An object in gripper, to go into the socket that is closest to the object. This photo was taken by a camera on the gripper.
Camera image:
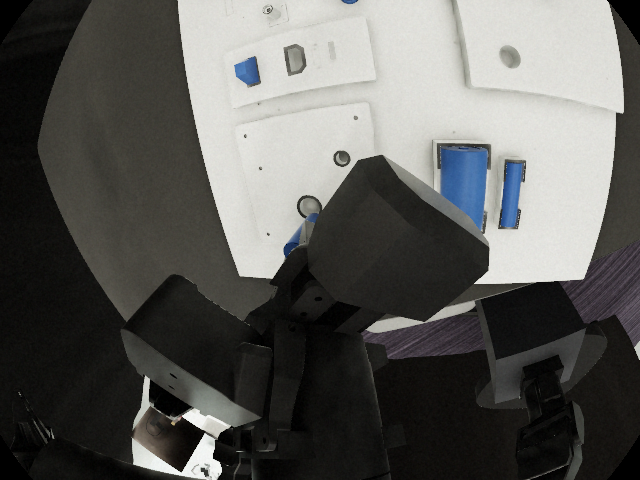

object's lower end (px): [315, 221]
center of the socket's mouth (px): [309, 207]
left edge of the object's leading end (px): [306, 220]
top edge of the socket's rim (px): [309, 198]
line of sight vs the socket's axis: 29°
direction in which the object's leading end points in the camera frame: [0.27, -0.47, 0.84]
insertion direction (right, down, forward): [0.28, -0.47, 0.84]
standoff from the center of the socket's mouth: 3.0 mm
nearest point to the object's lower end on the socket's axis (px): [308, 209]
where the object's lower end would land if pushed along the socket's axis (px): [316, 220]
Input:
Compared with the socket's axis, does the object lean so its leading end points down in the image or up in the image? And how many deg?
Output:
0°
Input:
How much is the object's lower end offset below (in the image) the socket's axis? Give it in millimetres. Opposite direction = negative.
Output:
10.3
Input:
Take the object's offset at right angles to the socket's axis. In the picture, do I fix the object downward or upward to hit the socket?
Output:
Fix it upward in the picture.
